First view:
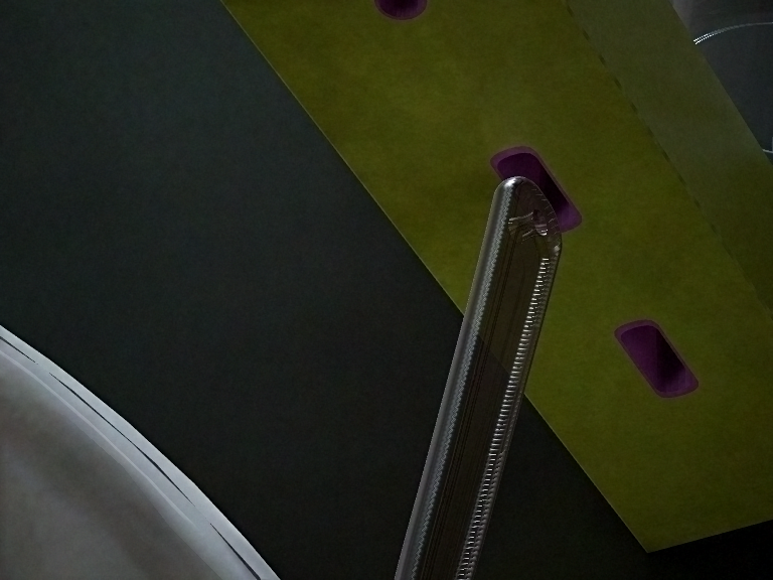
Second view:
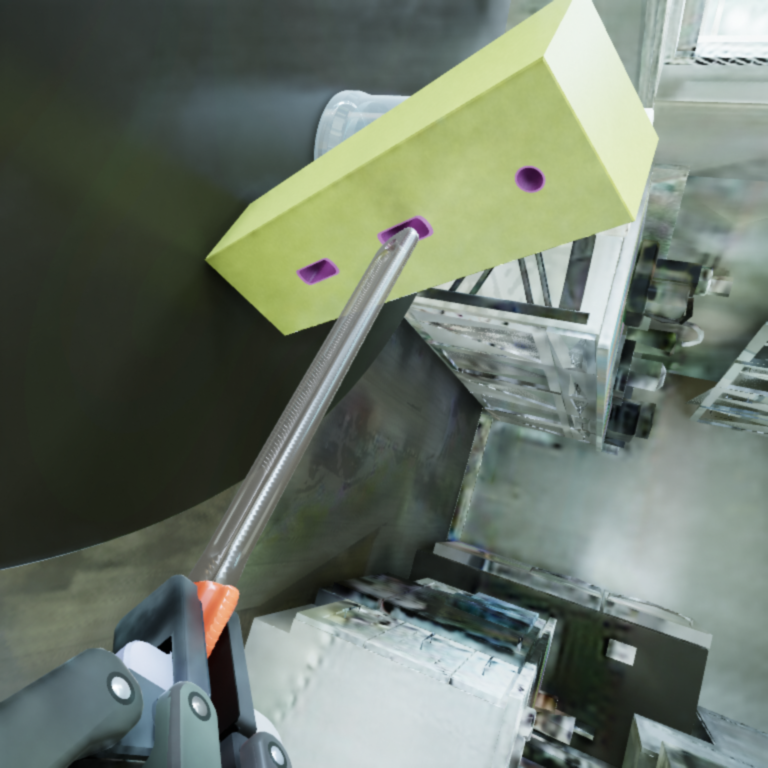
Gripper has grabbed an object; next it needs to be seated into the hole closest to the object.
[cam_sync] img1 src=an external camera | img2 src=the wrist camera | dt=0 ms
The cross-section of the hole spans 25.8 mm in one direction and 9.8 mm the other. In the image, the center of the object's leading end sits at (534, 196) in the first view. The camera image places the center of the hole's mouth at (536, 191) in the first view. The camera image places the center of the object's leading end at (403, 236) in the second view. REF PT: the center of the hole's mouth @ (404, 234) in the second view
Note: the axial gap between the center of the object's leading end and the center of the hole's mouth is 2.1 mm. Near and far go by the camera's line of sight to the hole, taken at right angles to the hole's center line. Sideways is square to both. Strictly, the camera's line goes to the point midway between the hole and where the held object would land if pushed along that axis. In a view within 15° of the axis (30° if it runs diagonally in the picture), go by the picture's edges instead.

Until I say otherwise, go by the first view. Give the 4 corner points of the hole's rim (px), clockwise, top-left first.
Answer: (492, 161), (530, 149), (580, 219), (542, 231)

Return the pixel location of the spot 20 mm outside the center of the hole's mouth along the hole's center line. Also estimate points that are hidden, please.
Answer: (534, 255)

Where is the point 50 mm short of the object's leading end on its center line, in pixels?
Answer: (496, 343)

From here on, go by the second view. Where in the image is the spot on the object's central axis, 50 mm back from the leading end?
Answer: (363, 304)

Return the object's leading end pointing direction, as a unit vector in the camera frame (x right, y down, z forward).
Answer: [0.33, -0.69, 0.64]

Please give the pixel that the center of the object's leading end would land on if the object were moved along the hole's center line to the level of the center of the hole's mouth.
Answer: (405, 233)

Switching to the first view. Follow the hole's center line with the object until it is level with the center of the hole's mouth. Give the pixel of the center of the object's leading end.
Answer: (534, 190)

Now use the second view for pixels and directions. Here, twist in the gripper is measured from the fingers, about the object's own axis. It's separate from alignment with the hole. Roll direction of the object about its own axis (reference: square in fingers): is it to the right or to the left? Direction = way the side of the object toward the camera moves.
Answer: Left

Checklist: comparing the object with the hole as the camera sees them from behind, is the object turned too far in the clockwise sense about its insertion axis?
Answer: No

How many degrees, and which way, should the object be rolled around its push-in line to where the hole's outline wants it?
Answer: 4° clockwise.

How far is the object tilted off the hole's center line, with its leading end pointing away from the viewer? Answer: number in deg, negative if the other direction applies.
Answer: +10

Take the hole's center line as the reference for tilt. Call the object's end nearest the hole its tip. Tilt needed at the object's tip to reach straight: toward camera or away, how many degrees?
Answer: Toward, 10°
